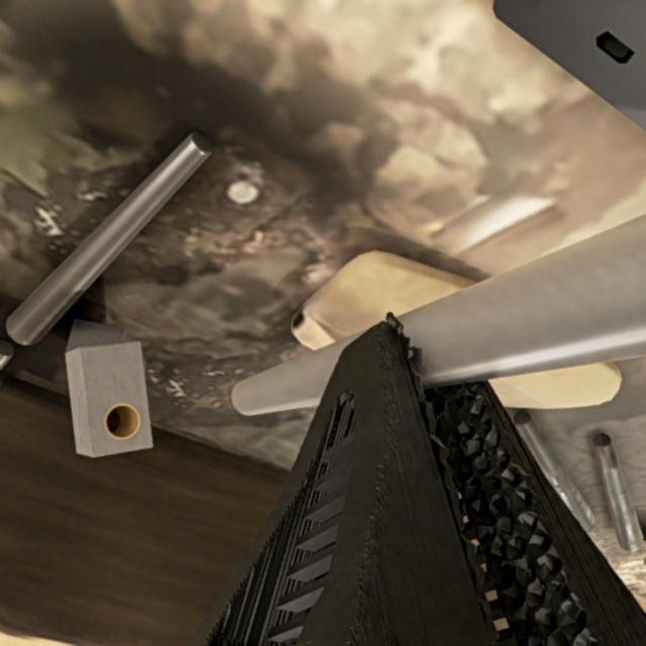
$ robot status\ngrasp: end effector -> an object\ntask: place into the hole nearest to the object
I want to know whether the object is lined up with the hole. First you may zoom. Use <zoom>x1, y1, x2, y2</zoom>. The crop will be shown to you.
<zoom>70, 260, 360, 550</zoom>
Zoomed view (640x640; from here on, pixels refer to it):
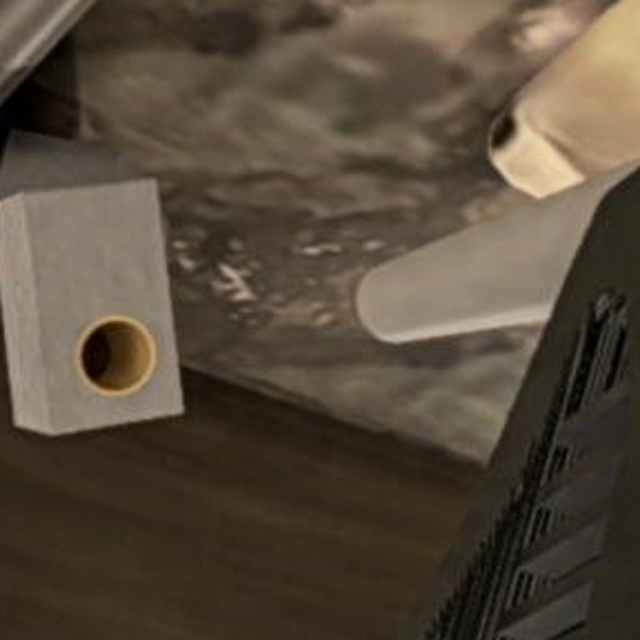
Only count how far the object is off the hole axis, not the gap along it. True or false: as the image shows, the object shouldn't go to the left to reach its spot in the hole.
False
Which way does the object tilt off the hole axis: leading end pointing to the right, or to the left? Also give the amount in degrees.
1° left
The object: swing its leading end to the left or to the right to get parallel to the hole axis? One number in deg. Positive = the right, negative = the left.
1
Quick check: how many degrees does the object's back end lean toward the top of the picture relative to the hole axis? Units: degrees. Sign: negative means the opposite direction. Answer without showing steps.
5
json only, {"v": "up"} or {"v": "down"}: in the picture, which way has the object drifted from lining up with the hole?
{"v": "up"}
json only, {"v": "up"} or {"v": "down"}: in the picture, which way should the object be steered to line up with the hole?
{"v": "down"}
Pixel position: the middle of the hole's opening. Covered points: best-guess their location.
(116,355)
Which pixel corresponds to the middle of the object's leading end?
(390,302)
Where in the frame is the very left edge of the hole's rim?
(80,356)
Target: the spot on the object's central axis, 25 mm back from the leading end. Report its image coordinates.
(469,281)
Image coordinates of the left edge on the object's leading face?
(353,302)
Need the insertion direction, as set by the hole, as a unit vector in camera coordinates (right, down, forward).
[-0.45, 0.10, 0.89]
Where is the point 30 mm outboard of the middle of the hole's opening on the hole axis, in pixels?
(151,357)
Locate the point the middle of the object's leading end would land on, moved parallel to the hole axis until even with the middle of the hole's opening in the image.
(138,314)
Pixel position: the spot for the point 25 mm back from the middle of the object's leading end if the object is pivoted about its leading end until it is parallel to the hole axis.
(467,299)
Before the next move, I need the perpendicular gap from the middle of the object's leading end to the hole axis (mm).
9.4
